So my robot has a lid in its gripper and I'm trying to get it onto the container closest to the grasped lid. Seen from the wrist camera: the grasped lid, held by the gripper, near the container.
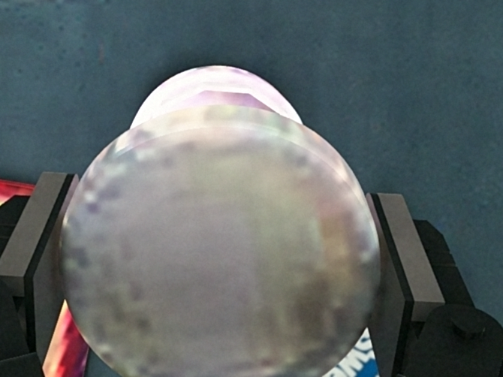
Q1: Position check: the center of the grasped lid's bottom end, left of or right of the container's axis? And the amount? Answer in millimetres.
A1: Left, 3.7 mm

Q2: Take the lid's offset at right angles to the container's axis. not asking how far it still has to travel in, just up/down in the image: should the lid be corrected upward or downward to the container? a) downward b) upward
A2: a

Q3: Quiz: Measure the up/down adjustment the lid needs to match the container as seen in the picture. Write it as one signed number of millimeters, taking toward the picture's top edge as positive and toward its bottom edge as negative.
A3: -8.9 mm

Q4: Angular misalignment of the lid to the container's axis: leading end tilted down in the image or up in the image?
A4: Up

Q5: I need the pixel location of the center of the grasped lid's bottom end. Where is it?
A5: [220, 249]

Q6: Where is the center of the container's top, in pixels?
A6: [220, 172]

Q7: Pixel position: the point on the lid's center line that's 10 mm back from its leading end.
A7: [219, 277]

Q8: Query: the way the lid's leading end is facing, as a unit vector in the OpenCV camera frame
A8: [0.01, -0.32, 0.95]

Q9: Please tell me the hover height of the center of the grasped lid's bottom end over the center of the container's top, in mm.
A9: 86.5 mm

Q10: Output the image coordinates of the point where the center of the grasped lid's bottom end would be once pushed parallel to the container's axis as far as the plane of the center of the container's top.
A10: [208, 143]
